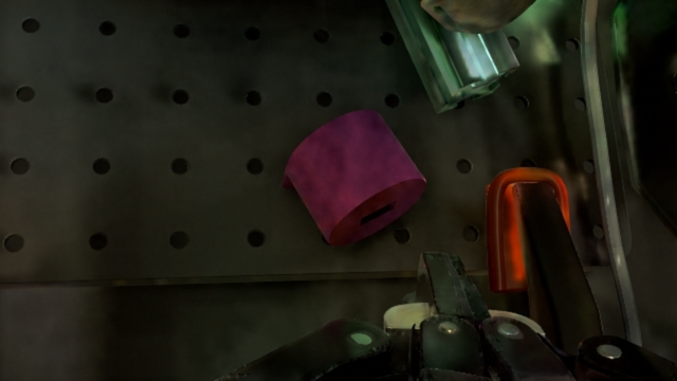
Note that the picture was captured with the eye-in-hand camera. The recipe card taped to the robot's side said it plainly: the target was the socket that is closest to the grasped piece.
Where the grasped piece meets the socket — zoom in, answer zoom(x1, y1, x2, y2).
zoom(280, 170, 460, 350)
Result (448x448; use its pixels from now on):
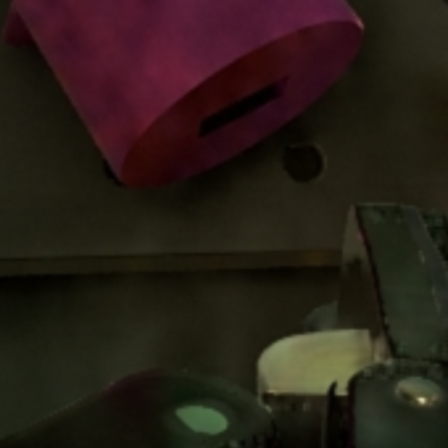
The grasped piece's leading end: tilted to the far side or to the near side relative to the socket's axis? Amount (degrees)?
far side, 14 degrees
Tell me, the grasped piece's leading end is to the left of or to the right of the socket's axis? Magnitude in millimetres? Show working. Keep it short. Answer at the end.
Leading end at (327, 312), socket at (243, 107)
Gap along the axis ≈ 27.2 mm
Pushed straight in, it lands at (207, 123)
Its miss has a component of 38.5 px left
Scale that way ≈ 8.12 px/mm
Offset = 38.5 / 8.12 = 4.7 mm
Answer: left, 4.7 mm
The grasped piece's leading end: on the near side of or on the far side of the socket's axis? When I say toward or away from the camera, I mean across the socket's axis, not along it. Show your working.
Leading end at (327, 312), socket at (243, 107)
Gap along the axis ≈ 27.2 mm
Pushed straight in, it lands at (207, 123)
Its miss has a component of 5.4 px to the near side
Scale that way ≈ 2.34 px/mm
Offset = 5.4 / 2.34 = 2.3 mm
Answer: near side
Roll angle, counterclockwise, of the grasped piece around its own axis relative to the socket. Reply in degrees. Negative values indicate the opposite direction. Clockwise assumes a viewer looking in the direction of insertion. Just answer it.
-8
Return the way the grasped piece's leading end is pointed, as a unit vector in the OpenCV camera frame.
[-0.44, -0.70, 0.57]
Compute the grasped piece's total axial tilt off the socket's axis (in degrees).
14 degrees
